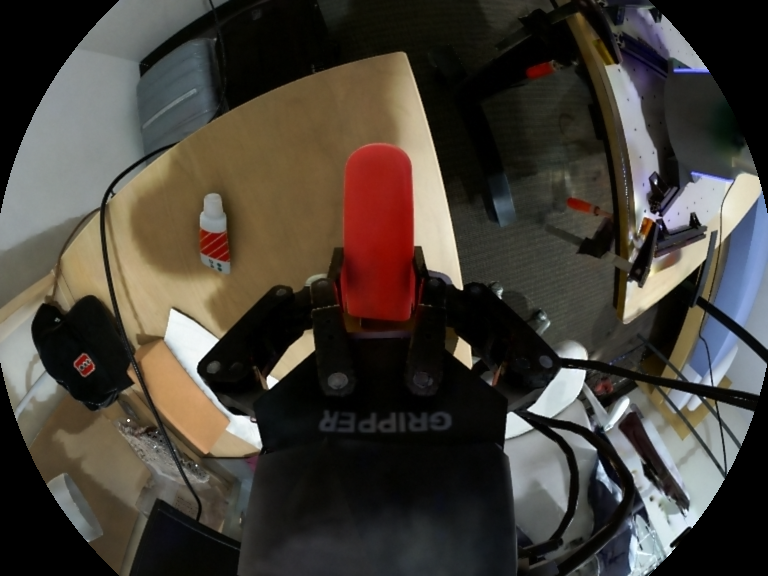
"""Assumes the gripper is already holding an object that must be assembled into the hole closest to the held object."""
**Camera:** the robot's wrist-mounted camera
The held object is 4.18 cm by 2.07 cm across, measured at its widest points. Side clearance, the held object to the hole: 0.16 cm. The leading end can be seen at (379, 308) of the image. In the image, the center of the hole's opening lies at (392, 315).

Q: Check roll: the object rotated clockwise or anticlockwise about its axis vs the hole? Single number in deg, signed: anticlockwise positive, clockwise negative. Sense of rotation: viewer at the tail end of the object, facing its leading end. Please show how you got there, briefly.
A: Across its leading end, its midline runs from (349, 305) to (410, 311)
Matched to the hole, that would run from (348, 309) to (410, 307)
So it's rolled about 11° clockwise
Answer: -11
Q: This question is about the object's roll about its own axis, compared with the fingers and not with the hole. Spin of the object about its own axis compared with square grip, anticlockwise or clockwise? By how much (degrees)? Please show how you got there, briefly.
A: Across its leading end, its midline runs from (349, 305) to (410, 311)
Square in the fingers, that would run from (349, 308) to (410, 308)
So it's rolled about 9° clockwise
Answer: clockwise, 9 degrees
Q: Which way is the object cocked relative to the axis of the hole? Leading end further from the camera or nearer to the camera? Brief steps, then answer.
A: Leading end at (379, 308)
50 mm back along its center line: (379, 242)
If it were straight, that would be at (379, 245)
The difference has a component of 2.8 px further from the camera
At about 0.92 px/mm, that's 2.8 / 0.92 = 3.0 mm
Its tail end leans asin(3.0 / 50) = 3° that way, so its leading end points nearer to the camera
Answer: nearer
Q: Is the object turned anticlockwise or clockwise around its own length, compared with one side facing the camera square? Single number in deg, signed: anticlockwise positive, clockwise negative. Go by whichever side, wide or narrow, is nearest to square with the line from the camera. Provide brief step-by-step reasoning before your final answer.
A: Across its leading end, its midline runs from (349, 305) to (410, 311)
Square to the camera, that would run from (349, 308) to (410, 308)
So it's rolled about 9° clockwise
Answer: -9
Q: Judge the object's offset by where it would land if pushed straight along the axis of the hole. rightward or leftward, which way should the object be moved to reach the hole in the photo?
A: rightward
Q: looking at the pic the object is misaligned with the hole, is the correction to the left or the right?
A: to the right
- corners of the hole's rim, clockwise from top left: (359, 304), (422, 302), (428, 327), (359, 330)
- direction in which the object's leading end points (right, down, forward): [0.00, 0.80, 0.60]
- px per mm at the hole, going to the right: 1.5
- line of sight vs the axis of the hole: 44 degrees
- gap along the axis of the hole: 5.0 mm
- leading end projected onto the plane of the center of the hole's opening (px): (379, 313)
